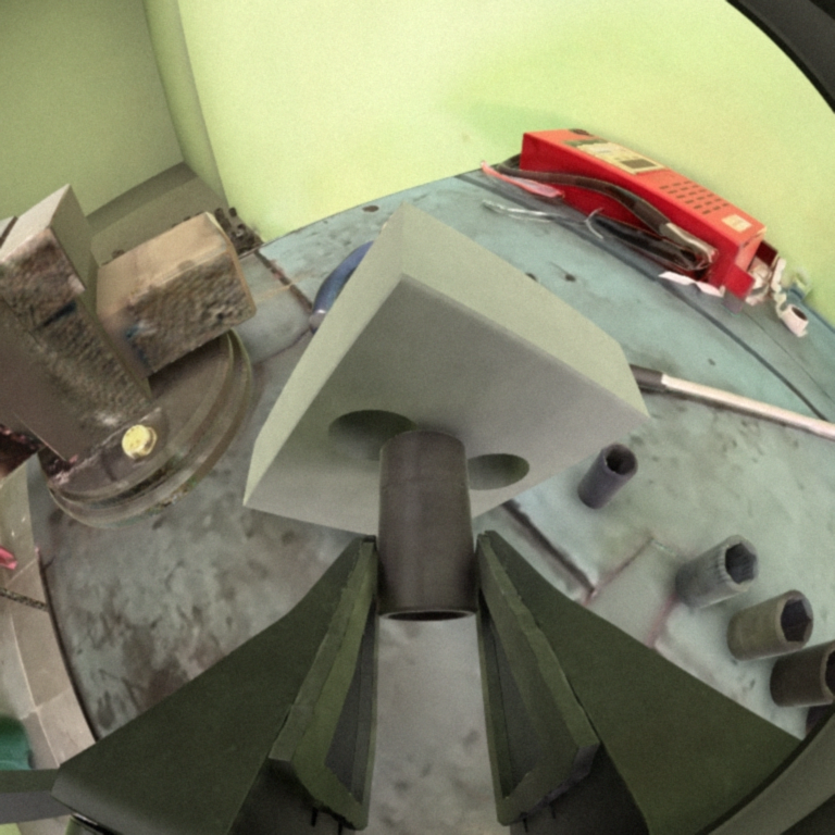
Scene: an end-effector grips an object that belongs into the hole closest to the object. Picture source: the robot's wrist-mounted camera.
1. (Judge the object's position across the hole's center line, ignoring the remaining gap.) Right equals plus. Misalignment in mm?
12 mm
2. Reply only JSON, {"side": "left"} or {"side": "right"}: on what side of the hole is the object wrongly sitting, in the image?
{"side": "right"}
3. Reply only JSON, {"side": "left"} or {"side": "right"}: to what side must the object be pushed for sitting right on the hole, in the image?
{"side": "left"}
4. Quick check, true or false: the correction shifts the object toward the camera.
True
